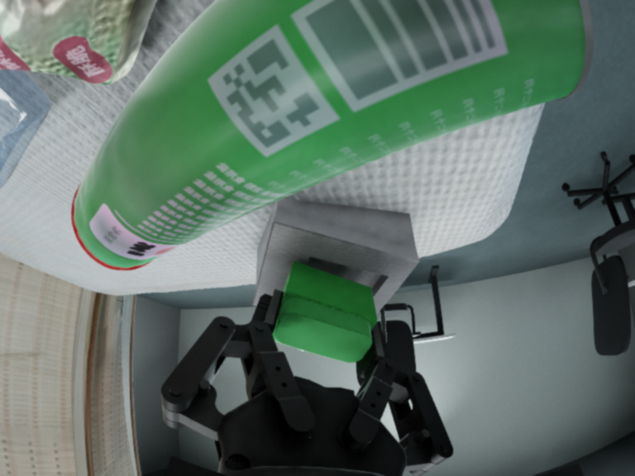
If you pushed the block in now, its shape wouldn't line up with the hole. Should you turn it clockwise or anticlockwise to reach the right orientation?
Turn it anticlockwise.

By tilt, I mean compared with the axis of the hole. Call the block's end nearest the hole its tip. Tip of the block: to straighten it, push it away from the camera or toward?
Toward

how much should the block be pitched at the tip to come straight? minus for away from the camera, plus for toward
+18°

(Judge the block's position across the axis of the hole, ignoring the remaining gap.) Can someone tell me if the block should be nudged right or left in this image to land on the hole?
It should be nudged right.

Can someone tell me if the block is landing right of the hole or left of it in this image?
It's landing left of it.

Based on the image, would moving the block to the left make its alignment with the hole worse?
Yes
